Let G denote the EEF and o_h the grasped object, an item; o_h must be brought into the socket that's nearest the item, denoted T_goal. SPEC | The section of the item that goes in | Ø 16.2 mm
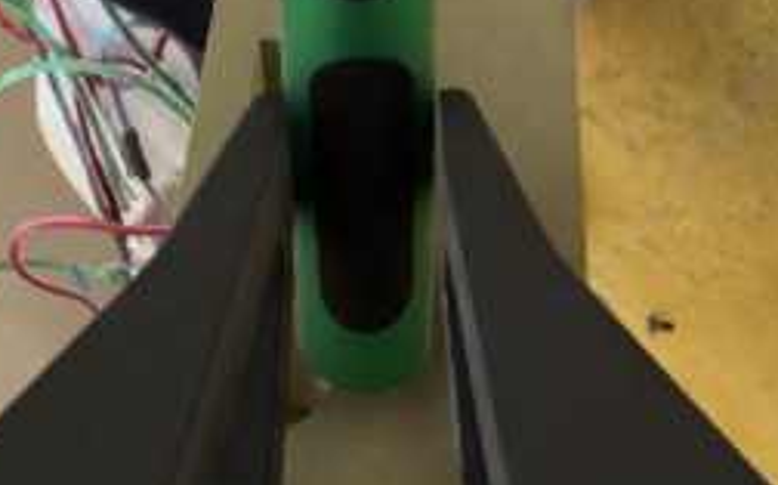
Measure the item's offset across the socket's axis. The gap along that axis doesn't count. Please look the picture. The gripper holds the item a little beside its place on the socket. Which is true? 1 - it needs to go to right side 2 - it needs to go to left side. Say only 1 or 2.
2

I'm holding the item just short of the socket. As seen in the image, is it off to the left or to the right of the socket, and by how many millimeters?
To the right, 12.9 mm
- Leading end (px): (366, 343)
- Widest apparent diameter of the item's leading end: 132 px
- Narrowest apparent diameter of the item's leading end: 104 px
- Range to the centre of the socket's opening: 17.3 cm
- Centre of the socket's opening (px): (261, 359)

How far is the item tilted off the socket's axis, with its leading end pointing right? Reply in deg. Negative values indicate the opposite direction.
-1.0

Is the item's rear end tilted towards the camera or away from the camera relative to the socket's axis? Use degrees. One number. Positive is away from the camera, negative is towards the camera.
+12.1

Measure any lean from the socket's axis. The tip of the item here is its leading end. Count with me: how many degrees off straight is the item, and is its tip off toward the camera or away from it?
12.1 degrees, toward the camera.
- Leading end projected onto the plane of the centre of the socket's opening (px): (366, 355)
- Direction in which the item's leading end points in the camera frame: [0.02, 0.82, 0.57]
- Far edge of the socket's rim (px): (257, 292)
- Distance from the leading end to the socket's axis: 13.0 mm
